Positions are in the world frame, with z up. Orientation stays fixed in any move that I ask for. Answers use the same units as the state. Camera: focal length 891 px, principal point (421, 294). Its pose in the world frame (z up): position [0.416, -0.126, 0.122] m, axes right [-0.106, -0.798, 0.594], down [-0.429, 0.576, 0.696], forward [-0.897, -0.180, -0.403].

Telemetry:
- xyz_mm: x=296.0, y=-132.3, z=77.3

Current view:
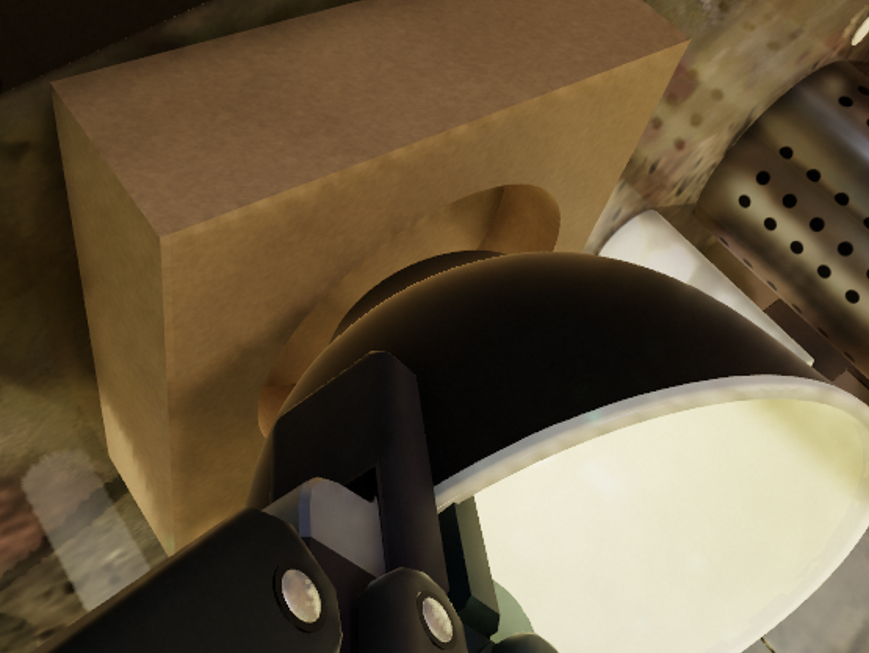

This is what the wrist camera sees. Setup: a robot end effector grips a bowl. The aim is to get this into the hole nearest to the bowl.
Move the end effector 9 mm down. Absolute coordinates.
x=296.0, y=-132.3, z=68.3
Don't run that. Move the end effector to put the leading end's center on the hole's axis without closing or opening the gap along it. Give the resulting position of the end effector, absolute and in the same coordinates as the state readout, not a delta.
x=274.8, y=-134.7, z=77.3
